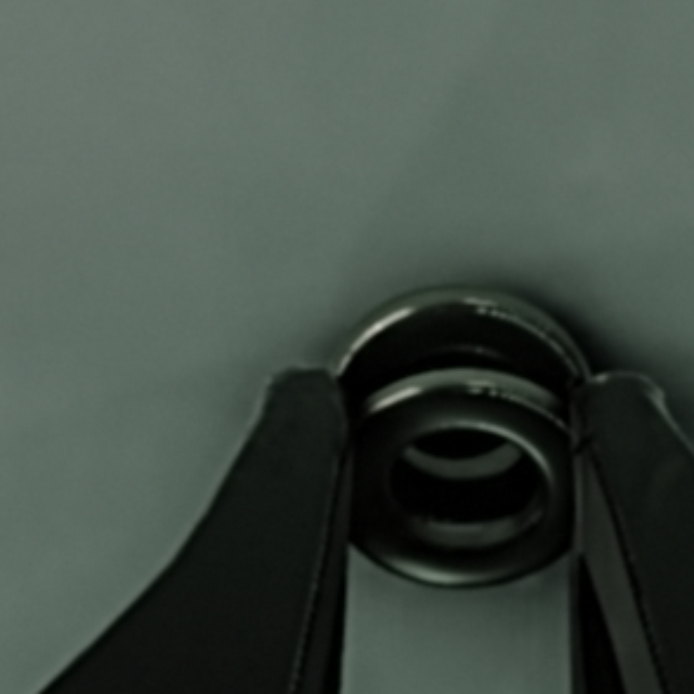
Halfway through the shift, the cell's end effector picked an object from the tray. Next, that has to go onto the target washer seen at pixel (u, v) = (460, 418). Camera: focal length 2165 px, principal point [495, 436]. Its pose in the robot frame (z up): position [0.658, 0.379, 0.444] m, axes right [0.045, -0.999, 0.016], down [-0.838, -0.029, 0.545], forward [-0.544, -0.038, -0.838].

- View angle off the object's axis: 41.0°
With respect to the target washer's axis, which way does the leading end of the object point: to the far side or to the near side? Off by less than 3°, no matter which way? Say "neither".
Near side
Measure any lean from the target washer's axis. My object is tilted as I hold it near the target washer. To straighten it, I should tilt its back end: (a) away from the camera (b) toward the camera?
b
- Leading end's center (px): [463, 474]
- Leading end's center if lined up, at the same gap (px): [460, 452]
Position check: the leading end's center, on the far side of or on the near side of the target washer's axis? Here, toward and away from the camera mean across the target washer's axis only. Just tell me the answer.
Far side
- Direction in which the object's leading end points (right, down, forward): [-0.01, -0.64, 0.77]
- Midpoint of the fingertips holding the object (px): [463, 428]
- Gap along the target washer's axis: 4 mm
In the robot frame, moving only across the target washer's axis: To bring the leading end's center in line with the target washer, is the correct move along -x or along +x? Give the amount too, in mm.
2 mm +x
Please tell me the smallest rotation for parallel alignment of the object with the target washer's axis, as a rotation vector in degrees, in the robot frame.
[0, 7, 0]
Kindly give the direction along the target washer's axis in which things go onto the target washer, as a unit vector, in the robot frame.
[0.00, 0.00, -1.00]
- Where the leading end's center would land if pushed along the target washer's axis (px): [463, 440]
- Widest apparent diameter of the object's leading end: 273 px
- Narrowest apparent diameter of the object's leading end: 206 px
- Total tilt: 7.0°
